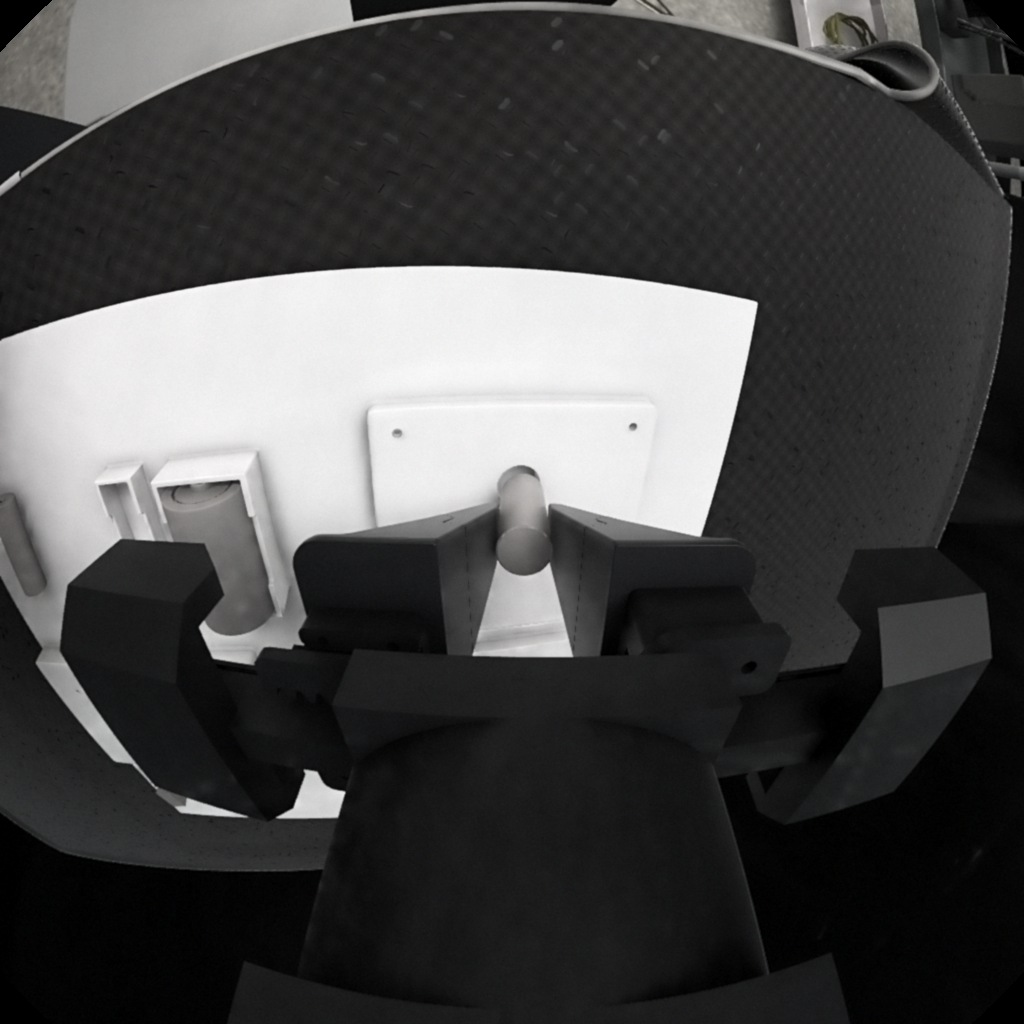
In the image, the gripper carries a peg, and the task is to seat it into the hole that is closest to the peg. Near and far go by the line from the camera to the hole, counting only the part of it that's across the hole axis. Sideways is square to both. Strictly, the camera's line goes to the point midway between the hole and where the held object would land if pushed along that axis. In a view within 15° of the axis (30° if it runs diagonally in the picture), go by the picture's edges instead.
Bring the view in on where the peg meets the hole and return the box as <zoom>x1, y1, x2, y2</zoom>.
<zoom>450, 410, 650, 610</zoom>
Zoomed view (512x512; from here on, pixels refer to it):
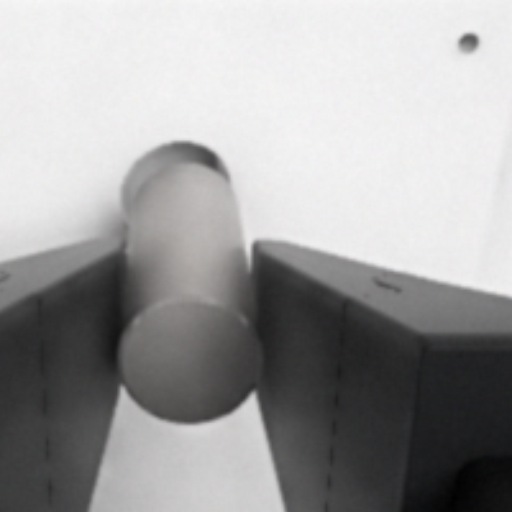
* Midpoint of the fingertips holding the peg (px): [200, 266]
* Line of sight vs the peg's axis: 20 degrees

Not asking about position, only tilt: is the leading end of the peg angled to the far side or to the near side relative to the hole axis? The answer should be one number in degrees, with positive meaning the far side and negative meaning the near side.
15
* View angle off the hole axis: 32 degrees
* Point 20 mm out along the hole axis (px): [210, 262]
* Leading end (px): [185, 214]
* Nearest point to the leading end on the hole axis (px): [184, 210]
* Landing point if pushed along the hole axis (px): [176, 196]
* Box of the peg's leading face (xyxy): [131, 162, 240, 264]
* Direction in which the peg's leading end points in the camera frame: [0.01, -0.37, 0.93]
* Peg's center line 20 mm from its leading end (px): [187, 264]
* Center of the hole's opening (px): [175, 193]
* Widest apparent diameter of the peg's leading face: 109 px
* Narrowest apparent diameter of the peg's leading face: 102 px
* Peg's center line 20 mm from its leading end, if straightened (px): [222, 286]
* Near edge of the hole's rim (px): [153, 149]
